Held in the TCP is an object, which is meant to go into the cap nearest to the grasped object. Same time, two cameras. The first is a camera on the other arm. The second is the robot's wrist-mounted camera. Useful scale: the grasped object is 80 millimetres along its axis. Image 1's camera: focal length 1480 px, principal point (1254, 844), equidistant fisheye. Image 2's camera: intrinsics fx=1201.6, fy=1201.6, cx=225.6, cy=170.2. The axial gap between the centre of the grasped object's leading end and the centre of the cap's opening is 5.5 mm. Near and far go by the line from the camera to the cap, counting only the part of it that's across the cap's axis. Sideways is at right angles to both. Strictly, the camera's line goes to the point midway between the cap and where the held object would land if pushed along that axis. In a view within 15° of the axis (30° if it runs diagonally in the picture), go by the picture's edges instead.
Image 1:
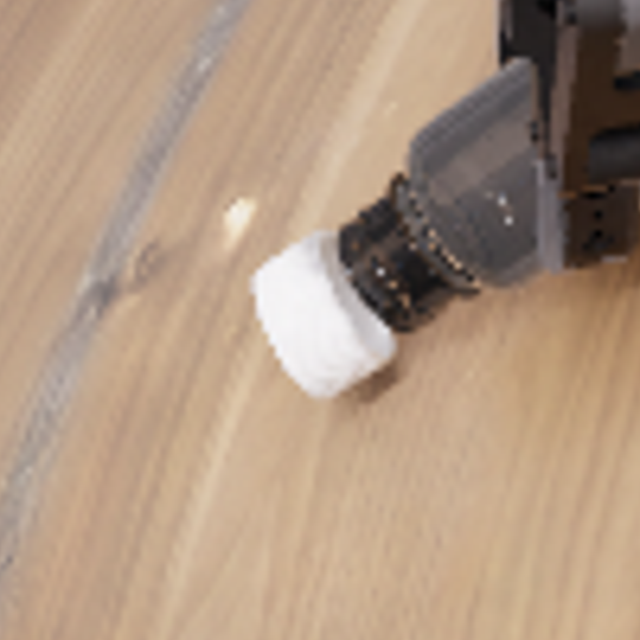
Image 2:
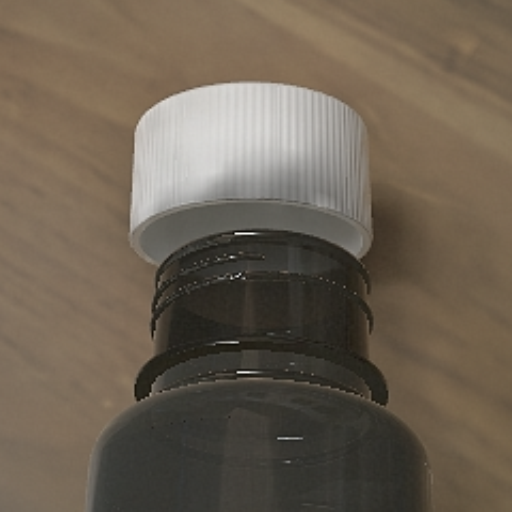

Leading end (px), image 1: (377, 280)
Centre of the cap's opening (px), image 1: (356, 294)
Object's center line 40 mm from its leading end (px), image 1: (508, 181)
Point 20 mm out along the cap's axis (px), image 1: (427, 251)
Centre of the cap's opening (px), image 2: (250, 244)
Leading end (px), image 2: (262, 282)
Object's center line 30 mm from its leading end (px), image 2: (259, 474)
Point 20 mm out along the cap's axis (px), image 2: (250, 373)
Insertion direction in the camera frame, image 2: [0.01, -0.91, 0.41]
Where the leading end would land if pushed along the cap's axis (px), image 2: (262, 247)
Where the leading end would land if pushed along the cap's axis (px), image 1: (358, 292)
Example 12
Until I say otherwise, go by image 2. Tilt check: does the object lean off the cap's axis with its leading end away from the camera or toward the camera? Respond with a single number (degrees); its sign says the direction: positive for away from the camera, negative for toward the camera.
10
